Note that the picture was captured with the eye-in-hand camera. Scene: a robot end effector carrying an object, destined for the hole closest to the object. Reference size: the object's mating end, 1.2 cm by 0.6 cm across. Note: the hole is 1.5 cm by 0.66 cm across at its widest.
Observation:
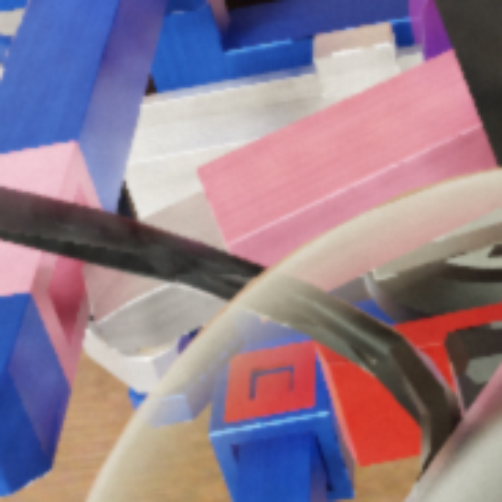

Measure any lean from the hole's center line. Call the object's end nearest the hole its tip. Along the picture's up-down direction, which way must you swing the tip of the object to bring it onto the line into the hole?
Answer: Upward
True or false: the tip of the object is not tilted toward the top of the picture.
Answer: True
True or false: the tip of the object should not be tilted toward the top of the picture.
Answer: False
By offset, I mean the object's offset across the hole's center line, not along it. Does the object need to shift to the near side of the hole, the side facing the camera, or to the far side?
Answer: far
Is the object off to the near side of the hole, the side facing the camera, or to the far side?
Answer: near
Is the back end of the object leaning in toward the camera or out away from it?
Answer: away
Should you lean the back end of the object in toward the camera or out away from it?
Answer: toward
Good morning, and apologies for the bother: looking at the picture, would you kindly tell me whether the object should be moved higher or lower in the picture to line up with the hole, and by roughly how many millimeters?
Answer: Higher, by 5 mm
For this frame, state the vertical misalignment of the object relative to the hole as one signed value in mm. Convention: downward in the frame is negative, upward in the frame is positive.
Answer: -5 mm
